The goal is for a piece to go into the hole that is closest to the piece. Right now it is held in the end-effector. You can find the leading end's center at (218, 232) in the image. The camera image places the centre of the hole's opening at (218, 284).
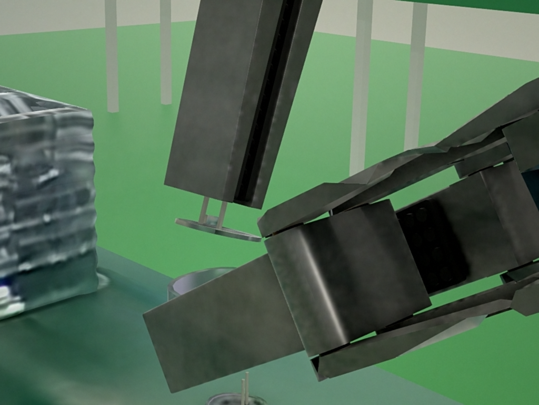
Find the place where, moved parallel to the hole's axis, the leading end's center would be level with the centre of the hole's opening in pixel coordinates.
(217, 284)
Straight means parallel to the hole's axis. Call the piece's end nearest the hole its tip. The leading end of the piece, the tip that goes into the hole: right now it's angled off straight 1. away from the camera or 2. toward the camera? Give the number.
2
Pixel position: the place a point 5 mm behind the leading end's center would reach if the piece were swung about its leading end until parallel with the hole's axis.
(218, 214)
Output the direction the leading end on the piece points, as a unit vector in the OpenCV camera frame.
[-0.23, 0.97, 0.01]
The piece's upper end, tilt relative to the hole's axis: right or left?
Right
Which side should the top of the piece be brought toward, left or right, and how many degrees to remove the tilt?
Left, 13°
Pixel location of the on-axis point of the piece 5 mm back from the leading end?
(222, 213)
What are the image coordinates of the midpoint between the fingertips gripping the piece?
(215, 185)
